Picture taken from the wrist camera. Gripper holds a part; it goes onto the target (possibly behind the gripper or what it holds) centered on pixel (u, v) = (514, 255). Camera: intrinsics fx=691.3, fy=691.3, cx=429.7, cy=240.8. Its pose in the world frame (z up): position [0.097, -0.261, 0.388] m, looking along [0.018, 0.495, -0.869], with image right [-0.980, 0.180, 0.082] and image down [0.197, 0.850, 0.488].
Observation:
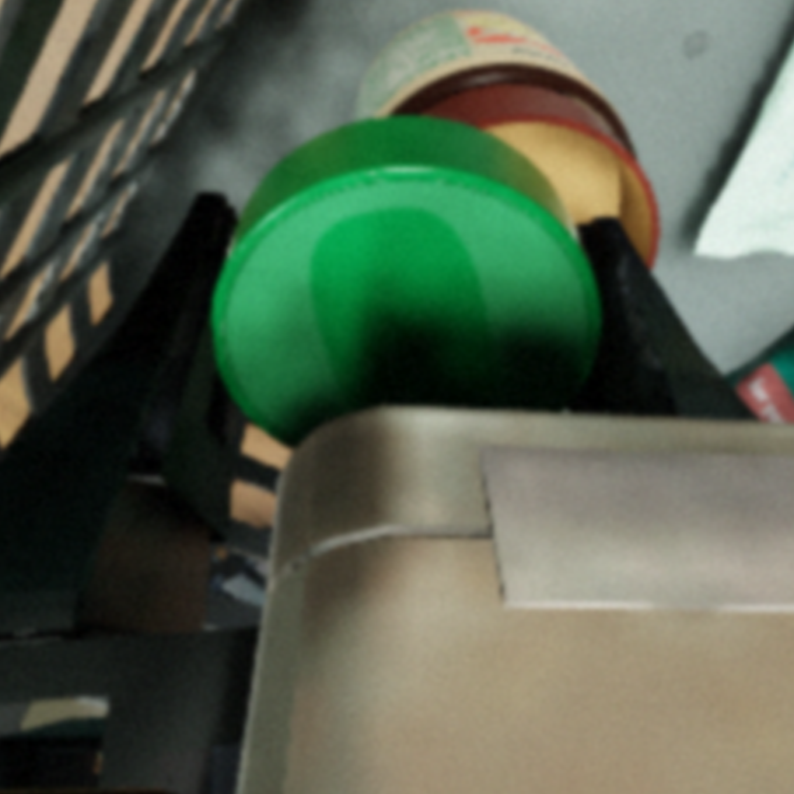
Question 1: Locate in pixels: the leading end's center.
[406, 279]

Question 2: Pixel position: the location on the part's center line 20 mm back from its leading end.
[408, 343]

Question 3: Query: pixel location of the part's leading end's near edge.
[361, 120]

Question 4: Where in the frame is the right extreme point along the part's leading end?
[576, 243]

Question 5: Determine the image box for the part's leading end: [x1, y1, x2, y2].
[232, 115, 576, 407]

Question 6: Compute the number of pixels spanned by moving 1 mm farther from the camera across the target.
4.2

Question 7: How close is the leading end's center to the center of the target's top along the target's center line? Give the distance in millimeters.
2.8 mm

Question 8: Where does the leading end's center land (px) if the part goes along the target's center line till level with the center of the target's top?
[405, 271]

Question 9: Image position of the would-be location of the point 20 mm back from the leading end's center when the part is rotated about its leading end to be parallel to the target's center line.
[412, 342]

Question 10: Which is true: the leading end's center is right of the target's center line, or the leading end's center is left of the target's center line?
Left

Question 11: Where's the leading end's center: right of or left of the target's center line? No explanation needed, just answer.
Left

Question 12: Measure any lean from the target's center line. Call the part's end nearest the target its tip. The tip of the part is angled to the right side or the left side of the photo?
It is angled to the right side.

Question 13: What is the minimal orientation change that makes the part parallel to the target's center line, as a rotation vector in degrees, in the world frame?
[0, -2, 0]

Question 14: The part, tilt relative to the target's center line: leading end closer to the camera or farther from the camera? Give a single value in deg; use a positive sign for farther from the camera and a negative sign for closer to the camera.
0

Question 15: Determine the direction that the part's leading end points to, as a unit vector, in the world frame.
[-0.04, -0.01, -1.00]

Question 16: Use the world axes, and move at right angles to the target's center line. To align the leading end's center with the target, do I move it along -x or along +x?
-x
